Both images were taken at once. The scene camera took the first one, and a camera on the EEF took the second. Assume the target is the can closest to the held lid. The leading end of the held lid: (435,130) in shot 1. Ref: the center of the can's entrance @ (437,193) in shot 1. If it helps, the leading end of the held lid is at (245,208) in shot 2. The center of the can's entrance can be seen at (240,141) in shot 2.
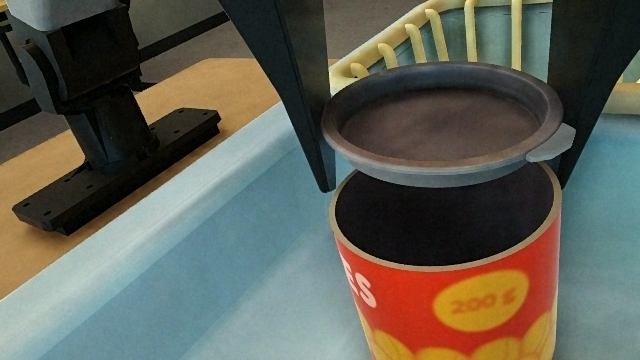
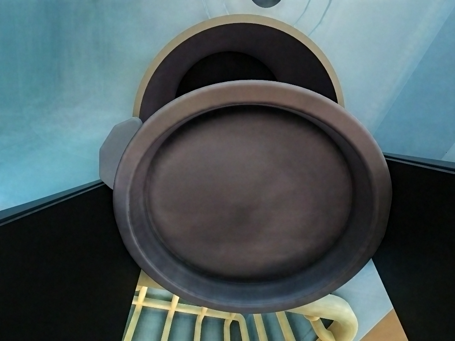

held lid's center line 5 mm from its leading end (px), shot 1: (435,115)
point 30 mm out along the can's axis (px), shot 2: (259,192)
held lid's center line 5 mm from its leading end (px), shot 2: (246,218)
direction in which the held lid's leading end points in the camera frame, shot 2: [0.05, -0.39, 0.92]
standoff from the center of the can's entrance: 11.3 mm
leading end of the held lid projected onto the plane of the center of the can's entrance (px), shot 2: (241,188)
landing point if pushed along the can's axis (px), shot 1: (439,163)
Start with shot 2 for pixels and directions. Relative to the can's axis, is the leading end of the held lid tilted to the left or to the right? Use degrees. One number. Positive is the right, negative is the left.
5
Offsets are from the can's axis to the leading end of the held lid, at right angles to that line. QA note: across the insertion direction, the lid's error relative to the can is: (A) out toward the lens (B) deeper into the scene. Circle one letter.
B
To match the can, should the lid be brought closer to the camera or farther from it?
Closer
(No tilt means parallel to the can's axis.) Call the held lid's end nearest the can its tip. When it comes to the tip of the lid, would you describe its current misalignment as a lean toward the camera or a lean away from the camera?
Away
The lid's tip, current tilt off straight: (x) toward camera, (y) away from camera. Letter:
y
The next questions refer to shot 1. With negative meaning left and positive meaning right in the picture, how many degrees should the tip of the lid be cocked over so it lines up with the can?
5°
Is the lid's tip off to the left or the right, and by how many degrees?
The left, 5°
